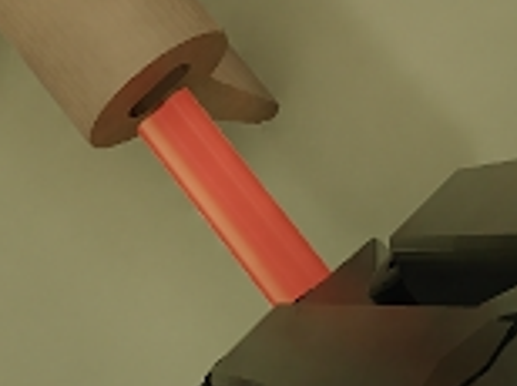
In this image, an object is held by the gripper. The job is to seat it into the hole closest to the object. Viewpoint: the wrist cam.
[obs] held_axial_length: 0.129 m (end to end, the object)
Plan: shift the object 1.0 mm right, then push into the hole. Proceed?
Yes. It's already straight, so go ahead.
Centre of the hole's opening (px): (159, 90)
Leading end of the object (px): (162, 110)
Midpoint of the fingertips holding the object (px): (330, 316)
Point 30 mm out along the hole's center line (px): (351, 327)
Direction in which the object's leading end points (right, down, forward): [-0.60, -0.71, 0.35]
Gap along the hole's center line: 1.9 mm
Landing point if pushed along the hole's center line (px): (150, 95)
